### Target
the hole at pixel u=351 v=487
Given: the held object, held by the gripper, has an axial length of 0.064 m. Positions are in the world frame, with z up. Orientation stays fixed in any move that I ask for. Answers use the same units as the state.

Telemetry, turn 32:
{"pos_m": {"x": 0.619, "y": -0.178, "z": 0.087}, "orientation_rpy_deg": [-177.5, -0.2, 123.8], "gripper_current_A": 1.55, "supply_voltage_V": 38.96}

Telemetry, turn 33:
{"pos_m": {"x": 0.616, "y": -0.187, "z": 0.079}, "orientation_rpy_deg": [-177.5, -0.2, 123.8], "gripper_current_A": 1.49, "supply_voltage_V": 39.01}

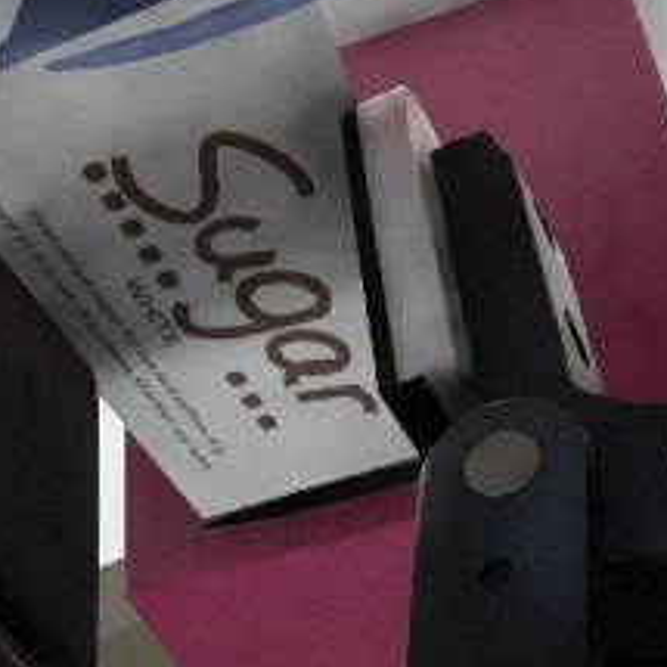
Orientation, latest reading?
[-177.5, -0.2, 123.8]

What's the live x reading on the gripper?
0.616 m

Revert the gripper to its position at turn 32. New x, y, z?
{"x": 0.619, "y": -0.178, "z": 0.087}
